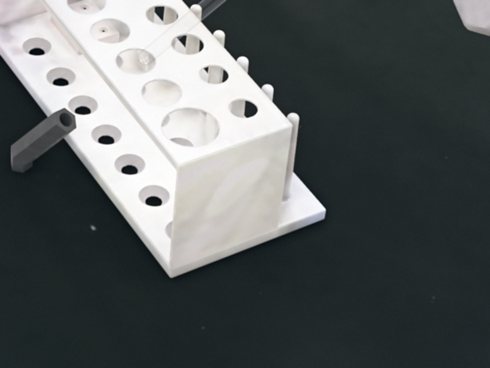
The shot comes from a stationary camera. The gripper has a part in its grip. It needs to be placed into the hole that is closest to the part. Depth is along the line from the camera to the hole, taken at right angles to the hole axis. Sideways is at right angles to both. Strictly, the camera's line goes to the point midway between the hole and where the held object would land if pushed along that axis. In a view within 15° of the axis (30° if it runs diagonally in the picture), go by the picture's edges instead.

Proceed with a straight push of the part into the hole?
Yes. It's lined up and straight, so guide it straight in.

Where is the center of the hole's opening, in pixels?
(65, 119)

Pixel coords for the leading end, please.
(141, 60)

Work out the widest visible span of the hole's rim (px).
15

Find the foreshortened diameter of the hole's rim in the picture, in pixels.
11

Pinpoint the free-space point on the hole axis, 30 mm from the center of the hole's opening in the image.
(95, 97)

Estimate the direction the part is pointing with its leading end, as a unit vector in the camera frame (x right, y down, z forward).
[-0.57, 0.39, 0.72]

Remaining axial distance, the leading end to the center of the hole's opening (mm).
75.8 mm

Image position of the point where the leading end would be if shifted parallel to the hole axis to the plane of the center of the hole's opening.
(65, 118)
